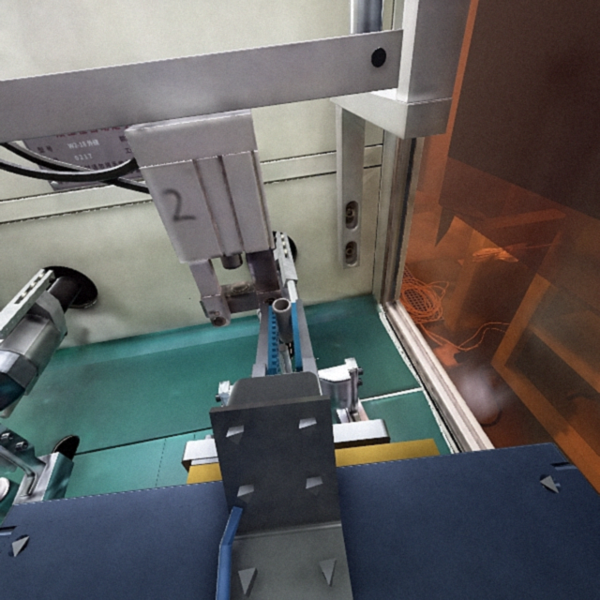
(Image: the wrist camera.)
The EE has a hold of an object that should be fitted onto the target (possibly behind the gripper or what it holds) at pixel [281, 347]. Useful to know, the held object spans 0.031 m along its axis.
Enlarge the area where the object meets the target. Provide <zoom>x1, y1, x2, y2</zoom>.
<zoom>240, 280, 340, 380</zoom>
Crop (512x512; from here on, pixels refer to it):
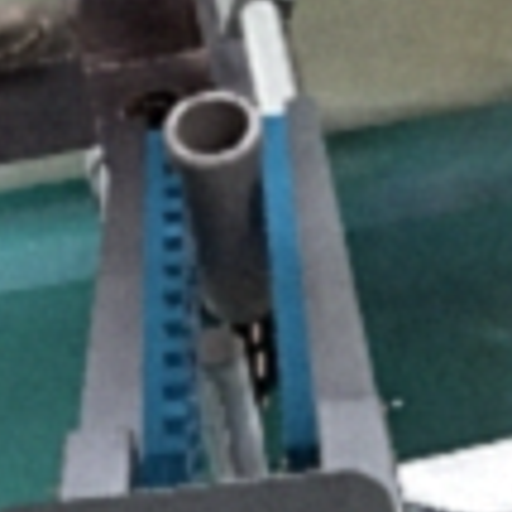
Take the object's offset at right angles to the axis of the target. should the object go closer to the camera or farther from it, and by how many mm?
closer to the camera, 1.2 mm
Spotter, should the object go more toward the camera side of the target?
Yes
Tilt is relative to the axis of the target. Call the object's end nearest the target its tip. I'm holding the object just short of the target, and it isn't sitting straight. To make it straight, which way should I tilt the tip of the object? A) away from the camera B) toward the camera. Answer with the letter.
B
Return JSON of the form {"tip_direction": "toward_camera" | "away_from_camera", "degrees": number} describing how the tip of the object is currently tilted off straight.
{"tip_direction": "away_from_camera", "degrees": 6.4}
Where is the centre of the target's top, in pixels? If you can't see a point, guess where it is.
(213, 344)
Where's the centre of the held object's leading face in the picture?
(241, 293)
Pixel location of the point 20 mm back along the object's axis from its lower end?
(222, 188)
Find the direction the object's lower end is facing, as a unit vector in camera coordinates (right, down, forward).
[0.07, 0.68, 0.73]
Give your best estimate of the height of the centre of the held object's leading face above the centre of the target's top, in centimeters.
0.69 cm
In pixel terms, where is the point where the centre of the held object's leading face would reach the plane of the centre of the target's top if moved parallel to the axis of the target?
(247, 330)
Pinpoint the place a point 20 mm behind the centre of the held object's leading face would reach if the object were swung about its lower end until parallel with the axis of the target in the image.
(219, 174)
